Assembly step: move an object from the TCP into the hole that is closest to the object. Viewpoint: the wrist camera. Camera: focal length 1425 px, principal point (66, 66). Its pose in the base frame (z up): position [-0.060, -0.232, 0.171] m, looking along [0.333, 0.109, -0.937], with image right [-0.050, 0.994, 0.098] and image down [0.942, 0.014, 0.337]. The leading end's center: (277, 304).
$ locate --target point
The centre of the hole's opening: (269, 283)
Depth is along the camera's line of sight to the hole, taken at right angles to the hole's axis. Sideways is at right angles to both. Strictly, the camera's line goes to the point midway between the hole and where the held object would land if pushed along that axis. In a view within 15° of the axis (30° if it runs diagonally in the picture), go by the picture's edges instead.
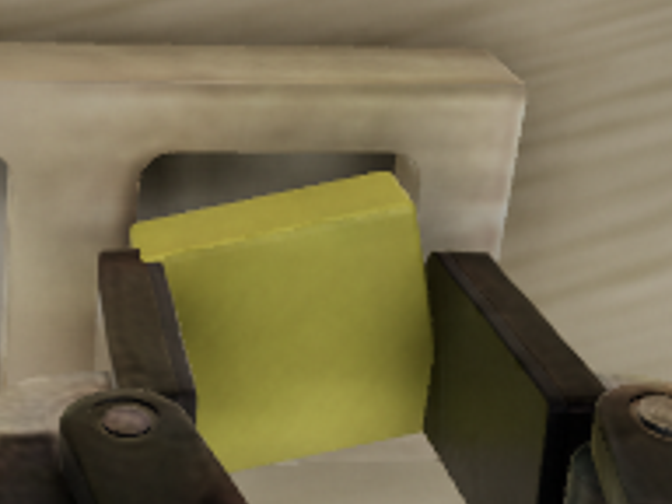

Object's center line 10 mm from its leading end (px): (295, 344)
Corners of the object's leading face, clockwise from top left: (126, 221), (390, 166), (421, 382), (170, 435)
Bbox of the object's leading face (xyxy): [126, 166, 421, 435]
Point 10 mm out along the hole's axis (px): (289, 323)
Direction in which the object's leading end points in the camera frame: [-0.06, -0.30, 0.95]
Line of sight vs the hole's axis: 31 degrees
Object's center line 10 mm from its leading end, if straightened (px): (298, 347)

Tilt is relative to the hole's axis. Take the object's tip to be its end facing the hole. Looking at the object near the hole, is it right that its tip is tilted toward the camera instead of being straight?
No

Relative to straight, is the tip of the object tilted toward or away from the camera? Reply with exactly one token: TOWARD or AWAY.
AWAY

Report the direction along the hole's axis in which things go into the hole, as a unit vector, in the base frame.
[0.00, 0.00, -1.00]

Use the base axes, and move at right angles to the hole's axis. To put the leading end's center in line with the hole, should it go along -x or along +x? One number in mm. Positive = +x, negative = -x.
+1.3

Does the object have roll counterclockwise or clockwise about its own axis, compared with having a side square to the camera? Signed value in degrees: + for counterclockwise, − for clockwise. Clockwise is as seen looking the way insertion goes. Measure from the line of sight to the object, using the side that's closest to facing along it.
-12

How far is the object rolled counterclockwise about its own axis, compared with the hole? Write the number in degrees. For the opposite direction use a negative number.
+14

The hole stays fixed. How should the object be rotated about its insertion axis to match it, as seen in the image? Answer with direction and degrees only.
clockwise 14 degrees

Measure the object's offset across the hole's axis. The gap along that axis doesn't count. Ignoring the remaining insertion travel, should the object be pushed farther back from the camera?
Yes.

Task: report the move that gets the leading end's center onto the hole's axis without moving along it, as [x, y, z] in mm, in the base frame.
[1.3, 1.0, 0.0]

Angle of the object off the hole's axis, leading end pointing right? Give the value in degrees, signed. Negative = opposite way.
+1
